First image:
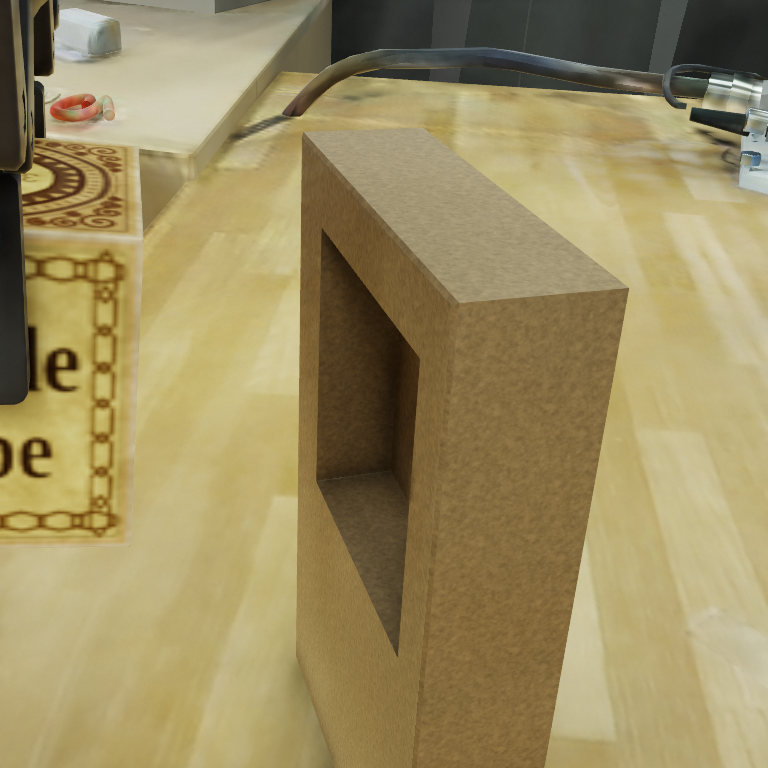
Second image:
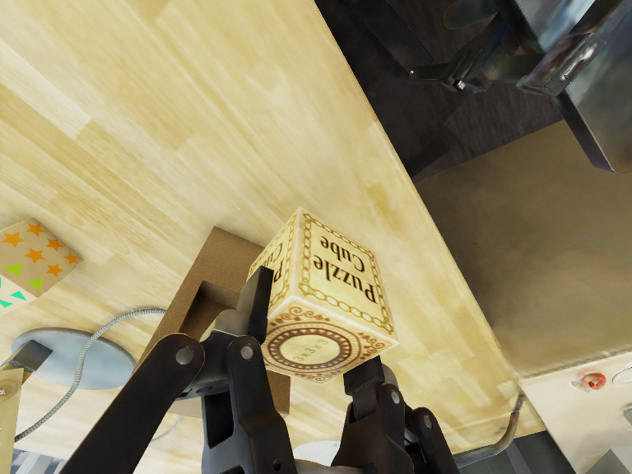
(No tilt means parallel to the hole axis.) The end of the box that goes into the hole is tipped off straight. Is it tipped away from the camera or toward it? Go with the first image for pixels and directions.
toward

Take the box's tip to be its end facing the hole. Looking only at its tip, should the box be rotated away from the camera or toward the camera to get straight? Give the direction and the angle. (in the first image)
Away from the camera, 1.9°

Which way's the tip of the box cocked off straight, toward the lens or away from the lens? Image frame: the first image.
Toward

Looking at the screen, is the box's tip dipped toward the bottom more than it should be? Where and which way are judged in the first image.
Yes

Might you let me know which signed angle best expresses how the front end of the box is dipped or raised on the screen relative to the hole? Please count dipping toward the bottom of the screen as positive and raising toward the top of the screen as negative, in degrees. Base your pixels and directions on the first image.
+7.6°

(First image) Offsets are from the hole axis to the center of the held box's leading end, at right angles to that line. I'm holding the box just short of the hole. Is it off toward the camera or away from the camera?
It's off away from the camera.

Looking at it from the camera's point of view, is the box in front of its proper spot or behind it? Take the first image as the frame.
behind

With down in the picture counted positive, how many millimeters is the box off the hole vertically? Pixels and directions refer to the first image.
-23.6 mm

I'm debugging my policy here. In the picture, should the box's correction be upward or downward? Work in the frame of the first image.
Downward
